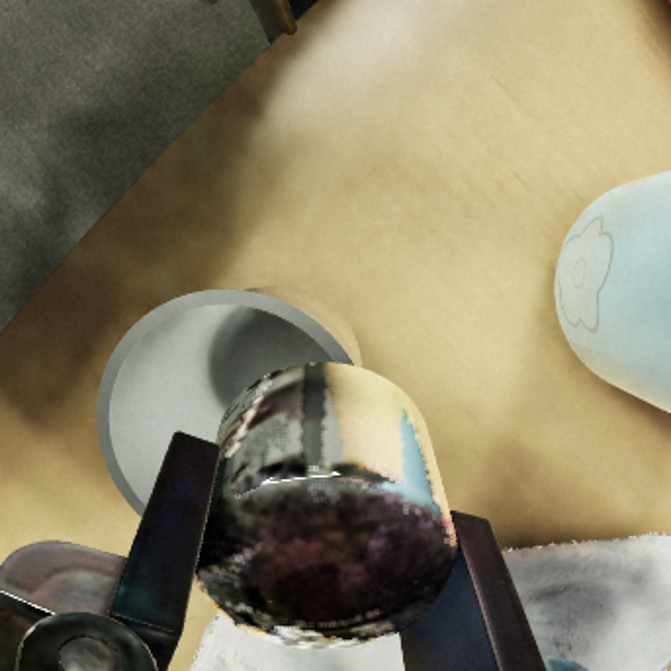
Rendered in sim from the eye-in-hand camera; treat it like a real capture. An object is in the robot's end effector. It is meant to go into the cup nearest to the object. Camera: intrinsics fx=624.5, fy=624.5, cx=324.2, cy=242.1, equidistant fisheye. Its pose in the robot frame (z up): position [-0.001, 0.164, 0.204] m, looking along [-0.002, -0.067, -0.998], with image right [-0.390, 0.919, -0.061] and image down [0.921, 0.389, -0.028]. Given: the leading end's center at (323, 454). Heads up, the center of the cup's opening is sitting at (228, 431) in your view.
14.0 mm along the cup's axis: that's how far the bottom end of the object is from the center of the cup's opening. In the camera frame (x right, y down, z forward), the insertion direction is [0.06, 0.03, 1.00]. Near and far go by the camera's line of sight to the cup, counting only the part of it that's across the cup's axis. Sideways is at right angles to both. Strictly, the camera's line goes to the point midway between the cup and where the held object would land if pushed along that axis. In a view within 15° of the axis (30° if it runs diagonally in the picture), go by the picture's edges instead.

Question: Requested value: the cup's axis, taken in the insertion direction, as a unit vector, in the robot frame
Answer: [0.00, 0.00, -1.00]
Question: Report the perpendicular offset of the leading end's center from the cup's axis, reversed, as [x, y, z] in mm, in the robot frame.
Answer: [8.0, -18.1, 0.0]
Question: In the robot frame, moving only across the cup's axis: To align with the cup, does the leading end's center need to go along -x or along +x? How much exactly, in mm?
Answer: 8 mm +x
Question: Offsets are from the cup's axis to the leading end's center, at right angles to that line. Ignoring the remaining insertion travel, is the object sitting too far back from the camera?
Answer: No.
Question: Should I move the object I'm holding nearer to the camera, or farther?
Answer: I should move it farther.
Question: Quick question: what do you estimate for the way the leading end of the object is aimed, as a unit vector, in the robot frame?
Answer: [-0.25, -0.16, -0.95]
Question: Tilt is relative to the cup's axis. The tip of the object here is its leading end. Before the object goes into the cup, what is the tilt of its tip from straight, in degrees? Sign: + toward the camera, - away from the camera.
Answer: +14°
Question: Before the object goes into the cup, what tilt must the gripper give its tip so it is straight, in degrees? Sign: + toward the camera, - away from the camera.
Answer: -14°
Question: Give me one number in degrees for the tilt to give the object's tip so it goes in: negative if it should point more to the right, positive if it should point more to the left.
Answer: -10°
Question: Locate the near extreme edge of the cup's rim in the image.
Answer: (283, 317)
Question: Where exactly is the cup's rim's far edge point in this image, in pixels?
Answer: (180, 531)
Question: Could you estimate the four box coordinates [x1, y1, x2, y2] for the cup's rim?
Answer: [111, 304, 357, 545]
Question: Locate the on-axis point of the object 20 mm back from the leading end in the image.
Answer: (322, 529)
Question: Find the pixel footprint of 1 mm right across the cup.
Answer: 5.0
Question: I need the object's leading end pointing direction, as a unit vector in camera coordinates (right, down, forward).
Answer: [0.00, -0.27, 0.96]
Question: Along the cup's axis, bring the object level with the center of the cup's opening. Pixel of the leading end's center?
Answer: (327, 433)
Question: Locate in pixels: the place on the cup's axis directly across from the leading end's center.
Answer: (212, 451)
